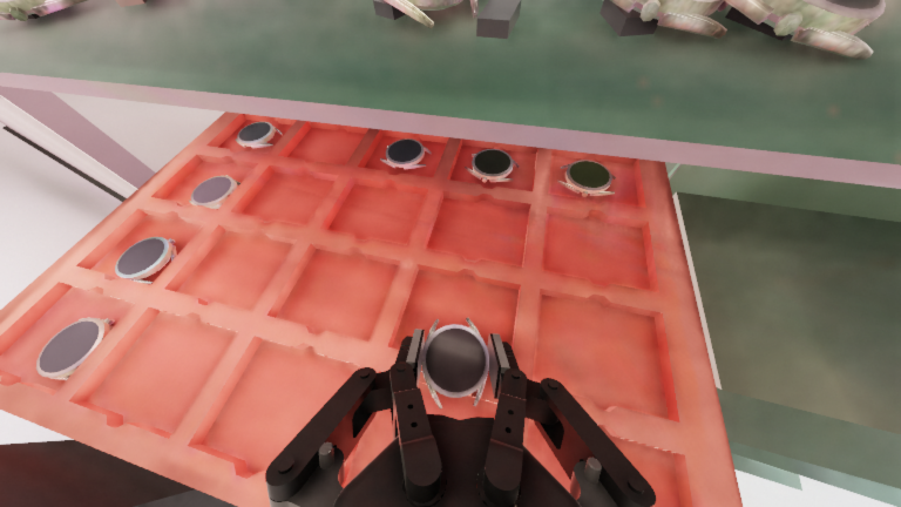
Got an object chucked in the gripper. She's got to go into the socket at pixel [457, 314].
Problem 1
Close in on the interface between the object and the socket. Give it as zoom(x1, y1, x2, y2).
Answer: zoom(200, 97, 610, 507)
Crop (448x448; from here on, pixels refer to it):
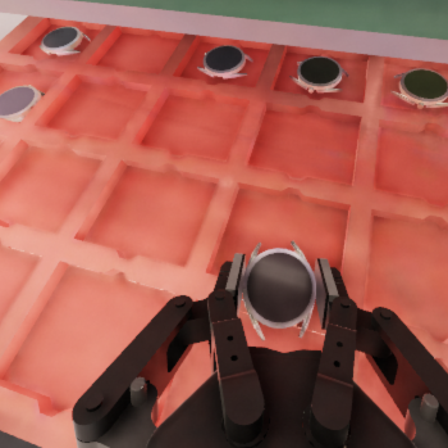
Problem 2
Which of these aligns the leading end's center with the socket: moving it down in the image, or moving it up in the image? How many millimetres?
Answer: up, 35.1 mm
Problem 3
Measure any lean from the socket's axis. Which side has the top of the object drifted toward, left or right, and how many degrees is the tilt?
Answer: Right, 5.6°
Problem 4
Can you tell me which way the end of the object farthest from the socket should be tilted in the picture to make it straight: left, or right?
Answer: Left
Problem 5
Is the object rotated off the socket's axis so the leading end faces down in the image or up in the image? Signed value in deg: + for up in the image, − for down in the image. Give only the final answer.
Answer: 4.0
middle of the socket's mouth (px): (281, 237)
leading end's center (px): (278, 287)
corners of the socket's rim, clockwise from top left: (238, 177), (352, 199), (337, 314), (202, 278)
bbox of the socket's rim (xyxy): [202, 177, 352, 314]
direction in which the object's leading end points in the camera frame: [-0.05, 0.45, 0.89]
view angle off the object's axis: 6.4 degrees
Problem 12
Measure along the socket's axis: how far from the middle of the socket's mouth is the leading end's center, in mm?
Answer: Unclear at this size: about 0 to 11 mm. A closer look would settle it.
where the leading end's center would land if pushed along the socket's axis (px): (278, 288)
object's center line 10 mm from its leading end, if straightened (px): (278, 284)
